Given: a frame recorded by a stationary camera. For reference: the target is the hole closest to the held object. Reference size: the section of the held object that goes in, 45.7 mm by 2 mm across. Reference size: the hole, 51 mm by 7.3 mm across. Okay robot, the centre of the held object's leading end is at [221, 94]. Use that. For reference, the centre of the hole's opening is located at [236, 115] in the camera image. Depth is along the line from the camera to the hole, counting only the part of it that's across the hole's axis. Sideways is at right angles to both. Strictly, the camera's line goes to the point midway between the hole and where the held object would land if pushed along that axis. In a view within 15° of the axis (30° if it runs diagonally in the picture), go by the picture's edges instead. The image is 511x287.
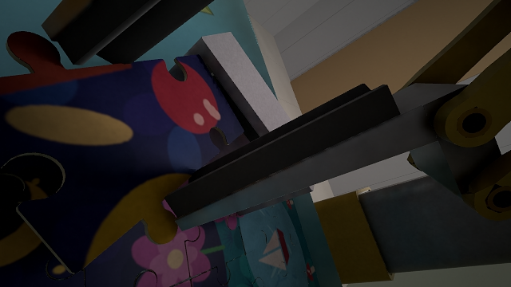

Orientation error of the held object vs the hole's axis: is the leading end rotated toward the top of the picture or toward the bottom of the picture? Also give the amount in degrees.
down, 6 degrees
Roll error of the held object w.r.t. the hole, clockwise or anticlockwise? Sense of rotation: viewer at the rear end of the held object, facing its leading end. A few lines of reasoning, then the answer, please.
Across its leading end, its midline runs from [198, 55] to [243, 131]
Matched to the hole, that would run from [196, 57] to [245, 130]
So it's rolled about 4° clockwise
Answer: clockwise
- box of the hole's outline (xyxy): [203, 72, 268, 153]
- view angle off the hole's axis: 32 degrees
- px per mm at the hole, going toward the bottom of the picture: 1.8
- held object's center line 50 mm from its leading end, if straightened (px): [159, 137]
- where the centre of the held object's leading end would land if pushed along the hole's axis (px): [223, 93]
